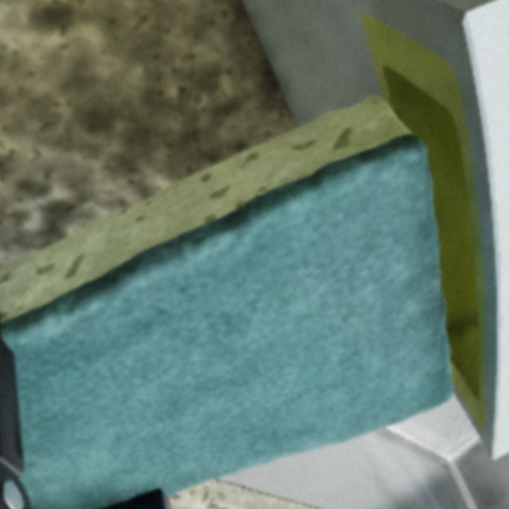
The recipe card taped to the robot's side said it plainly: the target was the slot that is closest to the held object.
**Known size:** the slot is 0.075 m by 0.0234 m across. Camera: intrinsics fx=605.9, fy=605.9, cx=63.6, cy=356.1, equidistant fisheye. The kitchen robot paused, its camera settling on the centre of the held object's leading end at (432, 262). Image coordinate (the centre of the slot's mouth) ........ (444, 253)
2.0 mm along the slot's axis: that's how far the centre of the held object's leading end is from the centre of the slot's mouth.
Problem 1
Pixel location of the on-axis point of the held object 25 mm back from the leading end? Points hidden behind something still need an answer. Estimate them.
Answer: (319, 309)

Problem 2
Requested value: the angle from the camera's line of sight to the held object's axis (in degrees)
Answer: 77 deg

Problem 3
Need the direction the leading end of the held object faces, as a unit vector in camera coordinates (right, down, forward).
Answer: [0.85, -0.36, -0.39]

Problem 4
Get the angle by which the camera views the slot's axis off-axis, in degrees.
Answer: 72 deg

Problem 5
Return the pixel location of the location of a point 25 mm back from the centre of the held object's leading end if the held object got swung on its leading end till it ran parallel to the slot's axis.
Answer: (323, 317)

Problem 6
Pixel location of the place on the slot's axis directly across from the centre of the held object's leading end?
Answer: (435, 258)

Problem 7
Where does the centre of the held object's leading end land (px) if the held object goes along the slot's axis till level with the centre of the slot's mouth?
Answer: (441, 258)

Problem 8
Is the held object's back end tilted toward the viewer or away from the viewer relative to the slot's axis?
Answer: away

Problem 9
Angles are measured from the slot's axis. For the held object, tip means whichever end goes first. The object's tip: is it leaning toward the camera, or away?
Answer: toward

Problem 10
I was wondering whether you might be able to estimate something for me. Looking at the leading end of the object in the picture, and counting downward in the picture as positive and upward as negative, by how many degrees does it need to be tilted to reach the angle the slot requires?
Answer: -4°

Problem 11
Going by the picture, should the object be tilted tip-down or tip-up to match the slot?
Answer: tip-up

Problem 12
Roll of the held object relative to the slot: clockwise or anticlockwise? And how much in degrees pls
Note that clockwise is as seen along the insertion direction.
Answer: 0 deg

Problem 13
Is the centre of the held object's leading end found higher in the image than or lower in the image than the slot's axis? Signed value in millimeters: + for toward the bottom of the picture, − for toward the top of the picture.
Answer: 0.5
